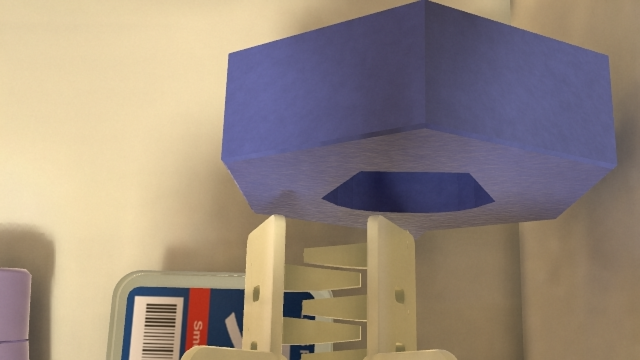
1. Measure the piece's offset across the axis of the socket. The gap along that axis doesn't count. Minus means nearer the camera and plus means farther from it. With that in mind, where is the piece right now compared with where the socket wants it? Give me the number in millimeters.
-1.4 mm

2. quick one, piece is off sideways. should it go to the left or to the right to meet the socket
to the right

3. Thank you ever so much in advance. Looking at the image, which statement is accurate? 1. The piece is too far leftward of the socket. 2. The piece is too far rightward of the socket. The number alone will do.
1
